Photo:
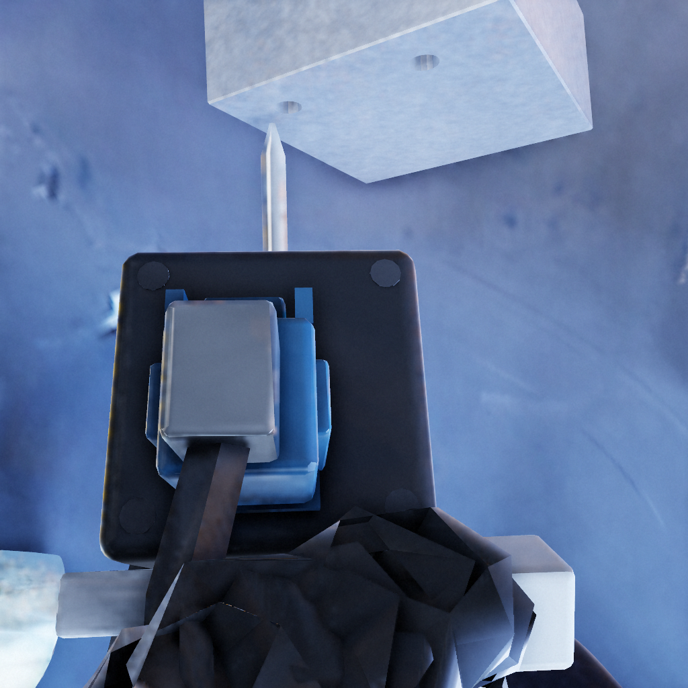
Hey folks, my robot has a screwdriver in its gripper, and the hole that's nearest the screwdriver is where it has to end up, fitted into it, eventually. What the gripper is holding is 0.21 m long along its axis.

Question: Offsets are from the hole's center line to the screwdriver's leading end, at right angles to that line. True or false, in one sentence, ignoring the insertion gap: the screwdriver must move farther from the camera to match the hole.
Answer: False, it must not move farther from the camera.
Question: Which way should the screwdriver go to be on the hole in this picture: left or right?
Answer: right
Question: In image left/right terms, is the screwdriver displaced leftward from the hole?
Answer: Yes
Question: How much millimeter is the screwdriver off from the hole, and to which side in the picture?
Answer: 4 mm to the left
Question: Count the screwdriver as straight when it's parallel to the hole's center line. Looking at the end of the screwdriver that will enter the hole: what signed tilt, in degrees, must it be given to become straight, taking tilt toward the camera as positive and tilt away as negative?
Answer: -2.1°
